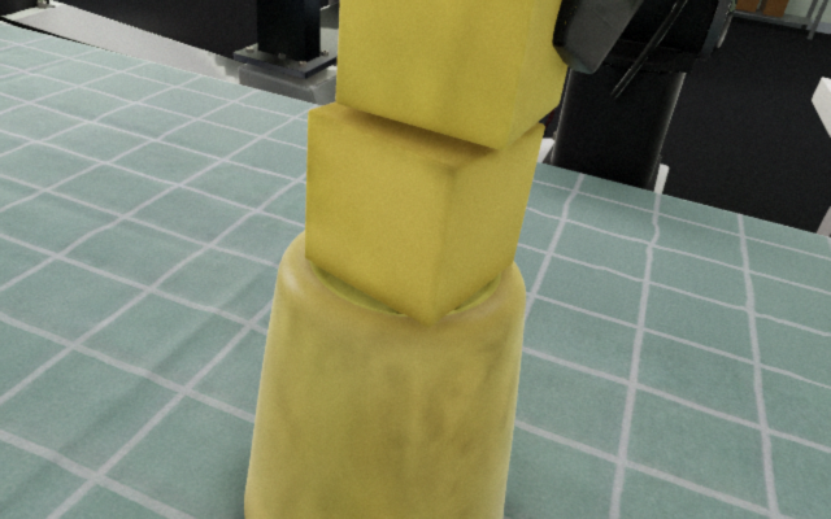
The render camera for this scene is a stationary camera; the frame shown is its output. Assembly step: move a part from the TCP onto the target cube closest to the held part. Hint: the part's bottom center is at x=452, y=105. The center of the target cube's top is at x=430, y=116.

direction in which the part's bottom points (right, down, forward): [-0.11, 0.85, 0.52]
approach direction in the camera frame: [-0.11, 0.83, 0.54]
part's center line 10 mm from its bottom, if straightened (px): x=460, y=55
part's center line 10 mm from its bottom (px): x=460, y=55
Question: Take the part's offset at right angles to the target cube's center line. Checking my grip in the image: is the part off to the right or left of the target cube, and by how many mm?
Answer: Right, 4.1 mm
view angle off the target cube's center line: 69.8°
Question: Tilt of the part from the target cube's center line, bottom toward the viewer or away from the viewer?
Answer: toward
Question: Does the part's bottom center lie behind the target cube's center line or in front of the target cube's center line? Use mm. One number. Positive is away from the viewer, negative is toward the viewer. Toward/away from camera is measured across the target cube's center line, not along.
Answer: 3.7
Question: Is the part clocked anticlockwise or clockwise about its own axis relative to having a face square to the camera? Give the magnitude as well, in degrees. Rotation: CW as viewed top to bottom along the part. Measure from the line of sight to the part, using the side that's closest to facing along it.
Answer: 22.0° clockwise
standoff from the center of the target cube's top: 1.6 mm
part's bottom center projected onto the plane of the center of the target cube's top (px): x=451, y=113
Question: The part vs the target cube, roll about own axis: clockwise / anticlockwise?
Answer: anticlockwise
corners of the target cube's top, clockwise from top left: x=304, y=108, x=413, y=76, x=548, y=124, x=454, y=171
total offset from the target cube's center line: 5.5 mm
